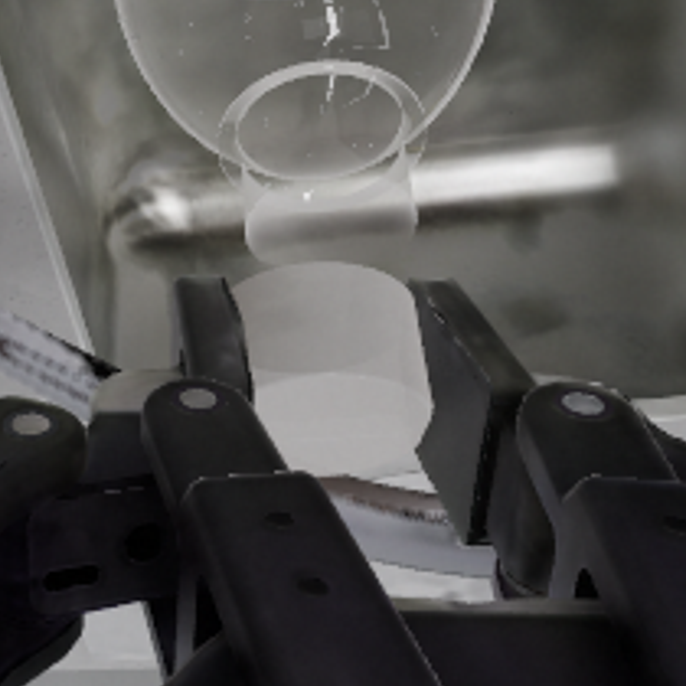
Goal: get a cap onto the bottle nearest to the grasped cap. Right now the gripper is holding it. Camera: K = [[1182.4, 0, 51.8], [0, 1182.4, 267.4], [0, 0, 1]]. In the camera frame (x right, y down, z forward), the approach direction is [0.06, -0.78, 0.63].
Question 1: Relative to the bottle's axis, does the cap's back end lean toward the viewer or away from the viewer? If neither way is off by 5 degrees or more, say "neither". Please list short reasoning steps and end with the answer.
If it were straight, the cap would be seen about 54° from end-on
It's seen about 57° from end-on
Its back end leans 57 - 54 = 3° away from the viewer, so its leading end points toward the viewer
Answer: neither
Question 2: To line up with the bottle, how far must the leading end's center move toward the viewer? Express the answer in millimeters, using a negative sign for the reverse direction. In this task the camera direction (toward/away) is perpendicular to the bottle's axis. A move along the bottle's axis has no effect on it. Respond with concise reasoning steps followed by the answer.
Leading end at (310, 321), bottle at (320, 146)
Gap along the axis ≈ 34.5 mm
Pushed straight on, it lands at (294, 151)
Its miss has a component of 1.2 px away from the viewer
Scale that way ≈ 4.3 px/mm
Offset = 1.2 / 4.3 = 0.3 mm
Answer: 0.3
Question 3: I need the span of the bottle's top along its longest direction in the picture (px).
210
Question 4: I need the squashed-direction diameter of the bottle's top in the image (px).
143
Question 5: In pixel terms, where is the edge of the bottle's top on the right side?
(427, 133)
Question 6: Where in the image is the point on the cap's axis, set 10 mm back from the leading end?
(317, 381)
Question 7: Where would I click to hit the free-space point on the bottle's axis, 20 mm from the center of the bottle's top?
(331, 241)
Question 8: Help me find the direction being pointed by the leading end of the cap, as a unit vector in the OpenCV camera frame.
[0.03, -0.81, 0.58]
